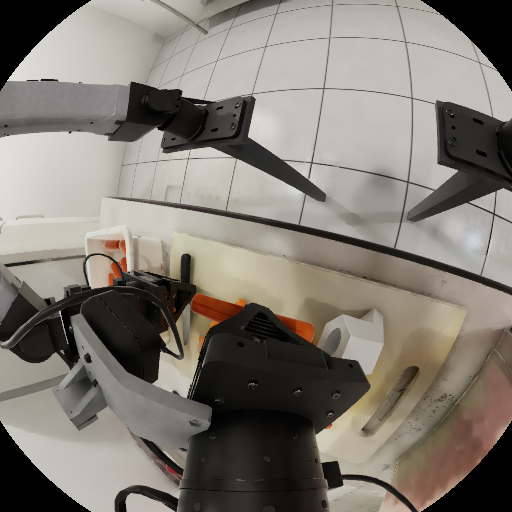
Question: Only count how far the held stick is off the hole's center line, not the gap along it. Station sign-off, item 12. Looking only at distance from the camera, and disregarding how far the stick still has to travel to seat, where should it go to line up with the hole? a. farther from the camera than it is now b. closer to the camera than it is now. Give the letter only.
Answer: b
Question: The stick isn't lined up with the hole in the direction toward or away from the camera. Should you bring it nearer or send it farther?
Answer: Nearer
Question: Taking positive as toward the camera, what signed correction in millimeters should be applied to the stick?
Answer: +12 mm
